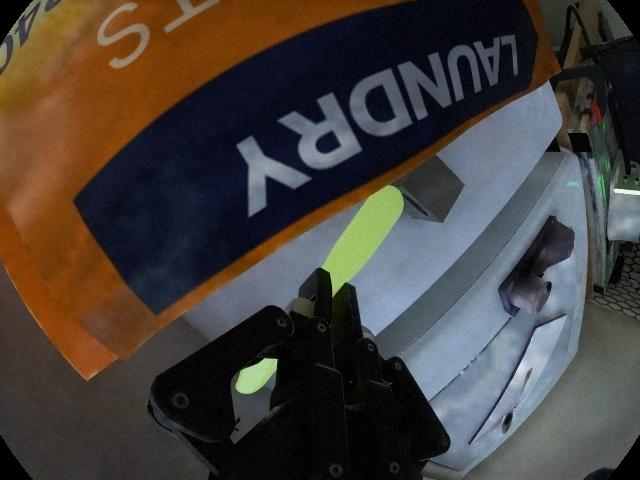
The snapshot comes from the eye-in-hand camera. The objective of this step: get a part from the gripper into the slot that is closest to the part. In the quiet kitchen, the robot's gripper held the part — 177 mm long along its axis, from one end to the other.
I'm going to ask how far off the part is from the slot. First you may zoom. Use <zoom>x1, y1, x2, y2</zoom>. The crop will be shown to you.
<zoom>250, 90, 470, 310</zoom>
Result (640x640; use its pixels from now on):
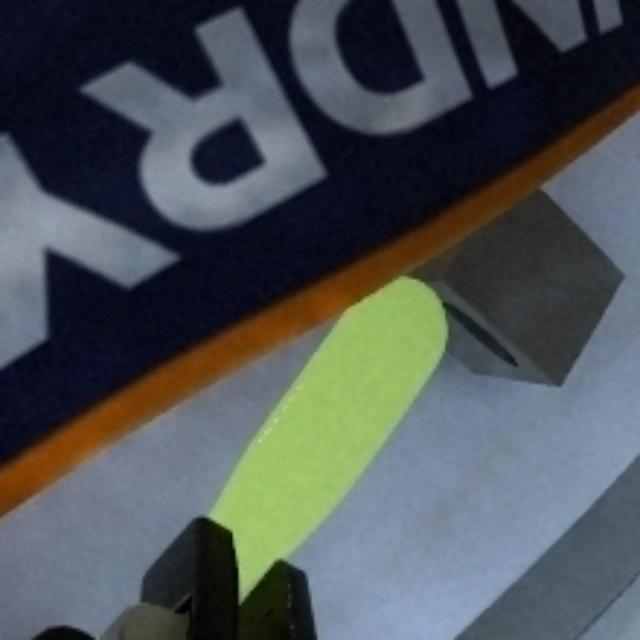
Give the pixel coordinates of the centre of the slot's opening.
(481,334)
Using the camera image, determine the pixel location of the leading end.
(428,287)
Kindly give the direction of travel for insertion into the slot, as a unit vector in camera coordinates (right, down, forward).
[0.58, -0.82, -0.04]
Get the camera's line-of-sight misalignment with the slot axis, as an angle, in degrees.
74
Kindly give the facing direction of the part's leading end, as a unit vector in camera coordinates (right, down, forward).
[0.59, -0.80, -0.11]
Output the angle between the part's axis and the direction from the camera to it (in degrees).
77
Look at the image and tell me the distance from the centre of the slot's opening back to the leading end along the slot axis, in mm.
2.4
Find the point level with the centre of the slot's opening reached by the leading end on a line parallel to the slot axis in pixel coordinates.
(435,278)
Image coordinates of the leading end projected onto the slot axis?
(475,344)
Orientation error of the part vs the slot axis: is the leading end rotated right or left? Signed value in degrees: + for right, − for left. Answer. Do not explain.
2
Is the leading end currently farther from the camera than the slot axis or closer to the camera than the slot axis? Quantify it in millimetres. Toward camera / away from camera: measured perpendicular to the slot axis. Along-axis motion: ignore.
Can't tell exactly from this view: probably between 17.0 mm closer and 7.0 mm closer. I'd look again from closer, or from another side.
